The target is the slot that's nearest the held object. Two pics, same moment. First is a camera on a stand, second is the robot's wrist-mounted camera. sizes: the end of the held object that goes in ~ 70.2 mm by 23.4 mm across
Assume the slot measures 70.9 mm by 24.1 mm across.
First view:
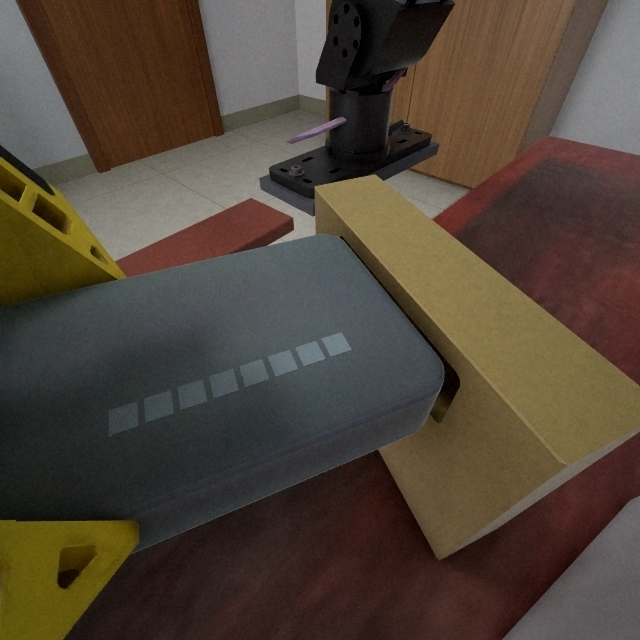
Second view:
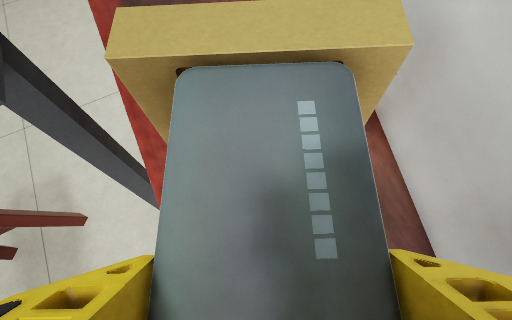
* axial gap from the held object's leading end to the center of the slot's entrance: 2 mm
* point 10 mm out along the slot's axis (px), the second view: (260, 101)
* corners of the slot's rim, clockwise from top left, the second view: (173, 67), (345, 60), (333, 95), (188, 101)

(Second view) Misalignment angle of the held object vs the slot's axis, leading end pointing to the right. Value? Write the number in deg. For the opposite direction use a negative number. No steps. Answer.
0

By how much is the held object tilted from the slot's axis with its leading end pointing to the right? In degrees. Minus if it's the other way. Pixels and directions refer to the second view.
0

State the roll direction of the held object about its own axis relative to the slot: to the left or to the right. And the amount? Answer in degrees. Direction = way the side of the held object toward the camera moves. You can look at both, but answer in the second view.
0°

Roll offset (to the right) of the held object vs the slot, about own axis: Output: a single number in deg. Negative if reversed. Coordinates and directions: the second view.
0
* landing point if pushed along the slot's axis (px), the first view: (387, 311)

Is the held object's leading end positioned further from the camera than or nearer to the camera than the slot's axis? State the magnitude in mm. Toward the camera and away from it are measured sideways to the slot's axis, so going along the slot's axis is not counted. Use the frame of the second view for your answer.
5 mm nearer
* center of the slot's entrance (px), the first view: (382, 317)
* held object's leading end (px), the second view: (263, 80)
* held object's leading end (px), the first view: (380, 313)
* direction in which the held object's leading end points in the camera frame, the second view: [-0.02, -0.91, 0.40]

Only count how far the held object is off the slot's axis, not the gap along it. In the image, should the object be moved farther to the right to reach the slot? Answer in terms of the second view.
No

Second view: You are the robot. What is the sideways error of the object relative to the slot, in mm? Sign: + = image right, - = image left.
+2 mm
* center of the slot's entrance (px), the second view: (259, 82)
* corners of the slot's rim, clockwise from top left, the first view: (339, 232), (463, 380), (438, 426), (337, 282)
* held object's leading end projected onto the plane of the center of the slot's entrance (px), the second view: (263, 75)

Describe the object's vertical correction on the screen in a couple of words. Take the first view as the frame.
Move it down

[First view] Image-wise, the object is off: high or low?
High
